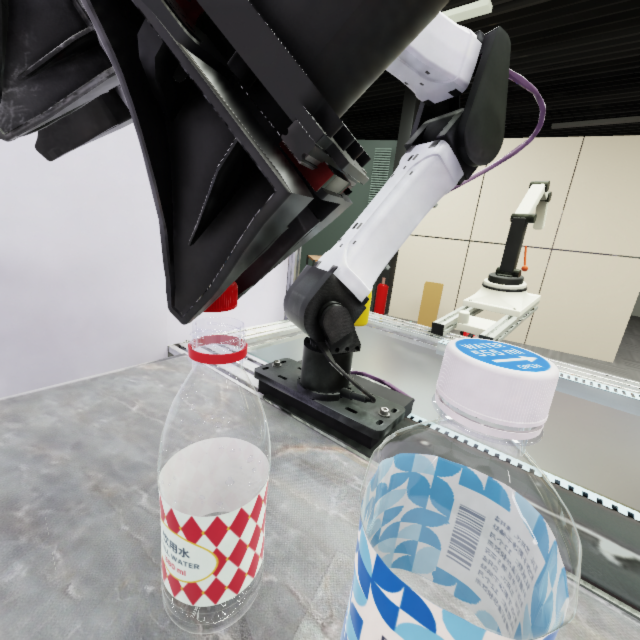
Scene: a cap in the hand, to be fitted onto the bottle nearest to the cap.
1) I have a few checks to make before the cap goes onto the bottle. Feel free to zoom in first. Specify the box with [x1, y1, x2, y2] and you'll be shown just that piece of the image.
[130, 250, 250, 370]
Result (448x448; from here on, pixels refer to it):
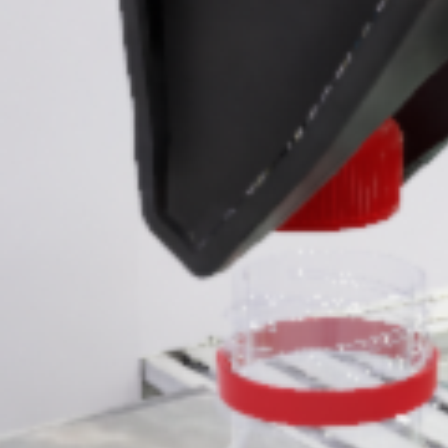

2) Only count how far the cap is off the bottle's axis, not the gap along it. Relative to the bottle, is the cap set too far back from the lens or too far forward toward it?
Too far back from the lens, 7 mm.

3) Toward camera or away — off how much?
7 mm away from the camera.

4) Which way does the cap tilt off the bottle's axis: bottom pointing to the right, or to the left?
left

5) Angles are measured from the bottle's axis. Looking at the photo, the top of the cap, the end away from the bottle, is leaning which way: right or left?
right

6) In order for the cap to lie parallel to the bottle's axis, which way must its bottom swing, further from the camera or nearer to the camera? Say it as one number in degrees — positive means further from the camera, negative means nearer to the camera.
-3

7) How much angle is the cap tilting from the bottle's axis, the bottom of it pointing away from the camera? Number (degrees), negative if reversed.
+3

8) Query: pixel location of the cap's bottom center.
[288, 197]

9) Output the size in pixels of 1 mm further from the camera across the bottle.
2.3

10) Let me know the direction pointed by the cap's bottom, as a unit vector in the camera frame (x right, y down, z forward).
[-0.15, 0.94, 0.31]

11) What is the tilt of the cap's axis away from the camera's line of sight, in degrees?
73°

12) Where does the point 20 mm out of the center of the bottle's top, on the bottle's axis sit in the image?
[334, 122]

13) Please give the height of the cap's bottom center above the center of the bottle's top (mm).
8 mm

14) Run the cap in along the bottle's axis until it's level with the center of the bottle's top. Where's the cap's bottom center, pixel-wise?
[288, 258]
